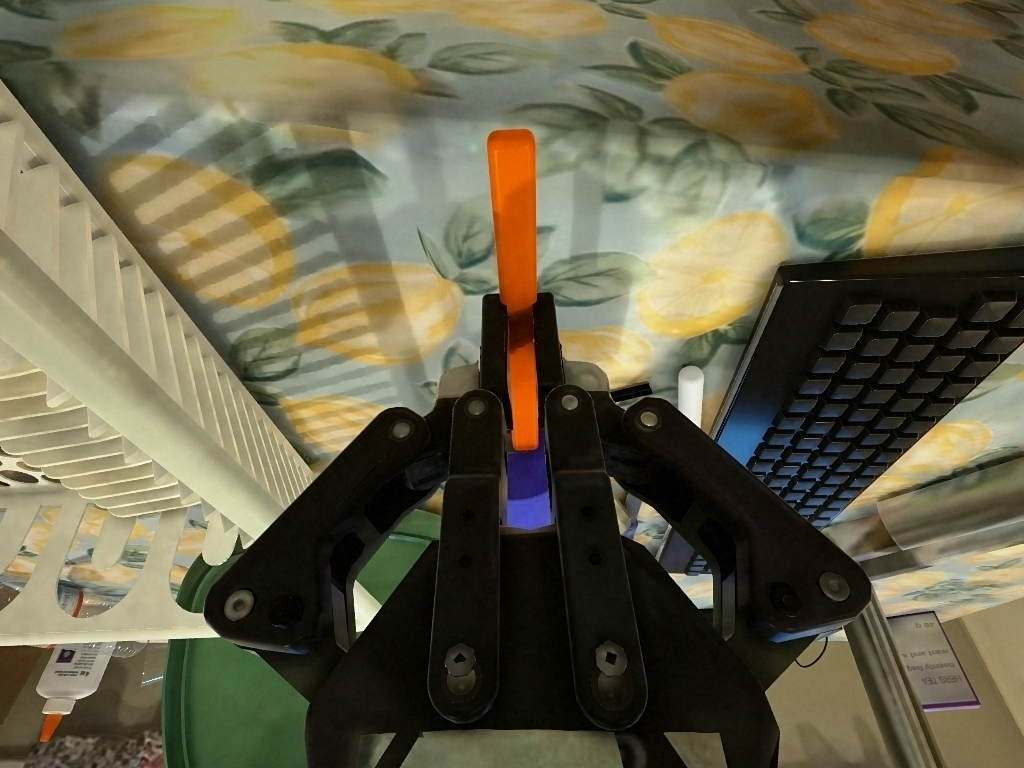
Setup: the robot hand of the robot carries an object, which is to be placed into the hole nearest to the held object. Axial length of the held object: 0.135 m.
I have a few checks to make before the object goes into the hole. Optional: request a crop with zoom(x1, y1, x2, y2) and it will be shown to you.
zoom(470, 400, 570, 500)
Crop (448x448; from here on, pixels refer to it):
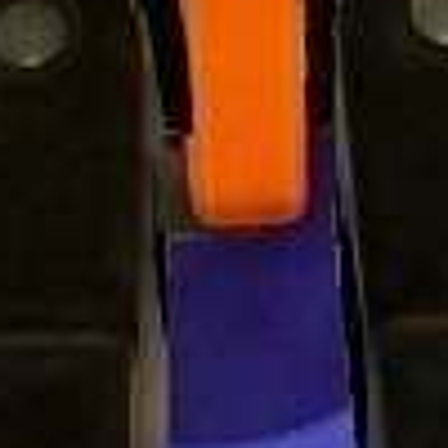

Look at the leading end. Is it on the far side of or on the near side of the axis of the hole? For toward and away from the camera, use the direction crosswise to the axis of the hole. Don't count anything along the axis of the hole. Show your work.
Leading end at (249, 203), hole at (200, 191)
Gap along the axis ≈ 0.6 mm
Pushed straight in, it lands at (249, 206)
Its miss has a component of 17.6 px to the near side
Scale that way ≈ 8.91 px/mm
Offset = 17.6 / 8.91 = 2.0 mm
Answer: near side

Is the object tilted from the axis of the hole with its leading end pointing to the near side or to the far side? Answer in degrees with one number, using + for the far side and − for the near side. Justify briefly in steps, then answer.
If it were straight, the object would be seen about 31° from end-on
It's seen about 31° from end-on
Its back end leans 31 - 31 = 0°
Answer: 0
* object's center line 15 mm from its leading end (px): (245, 118)
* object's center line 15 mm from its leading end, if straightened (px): (245, 119)
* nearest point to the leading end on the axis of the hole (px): (200, 188)
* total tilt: 0°
